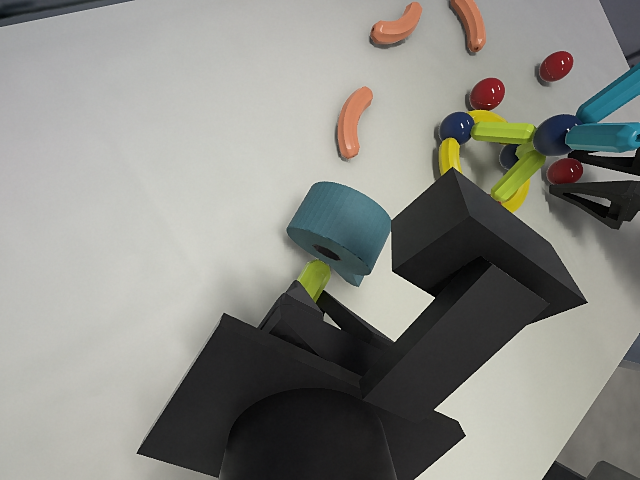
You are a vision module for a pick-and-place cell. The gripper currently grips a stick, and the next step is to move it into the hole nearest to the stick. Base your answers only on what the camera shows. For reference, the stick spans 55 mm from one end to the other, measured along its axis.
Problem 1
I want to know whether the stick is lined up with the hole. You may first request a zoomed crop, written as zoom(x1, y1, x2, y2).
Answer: zoom(280, 210, 380, 310)
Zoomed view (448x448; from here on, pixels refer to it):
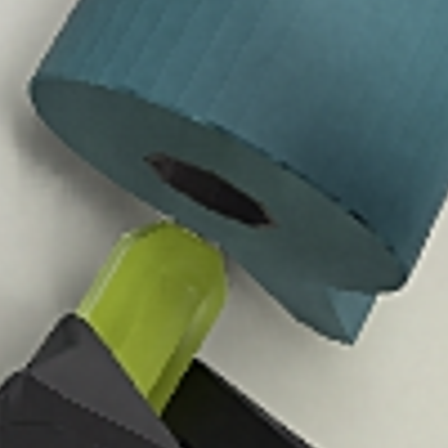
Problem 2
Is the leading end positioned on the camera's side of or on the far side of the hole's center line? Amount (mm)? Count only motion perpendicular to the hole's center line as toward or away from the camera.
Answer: Hard to tell from this view: somewhere between 0 mm and 13 mm to the far side. I'd look again from closer, or from another side.
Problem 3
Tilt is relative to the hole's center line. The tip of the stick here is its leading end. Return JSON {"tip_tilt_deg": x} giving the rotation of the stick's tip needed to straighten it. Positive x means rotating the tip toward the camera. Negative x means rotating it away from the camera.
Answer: {"tip_tilt_deg": -14.2}
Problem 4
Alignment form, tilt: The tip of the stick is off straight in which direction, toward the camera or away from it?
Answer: The tip is off straight by 14.2° toward the camera.
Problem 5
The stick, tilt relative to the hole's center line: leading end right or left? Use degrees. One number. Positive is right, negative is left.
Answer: +2.3
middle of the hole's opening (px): (210, 192)
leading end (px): (193, 235)
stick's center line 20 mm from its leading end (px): (128, 345)
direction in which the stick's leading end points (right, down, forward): [0.51, -0.86, 0.01]
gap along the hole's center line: 7 mm
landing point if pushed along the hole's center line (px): (212, 199)
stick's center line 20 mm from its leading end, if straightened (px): (132, 348)
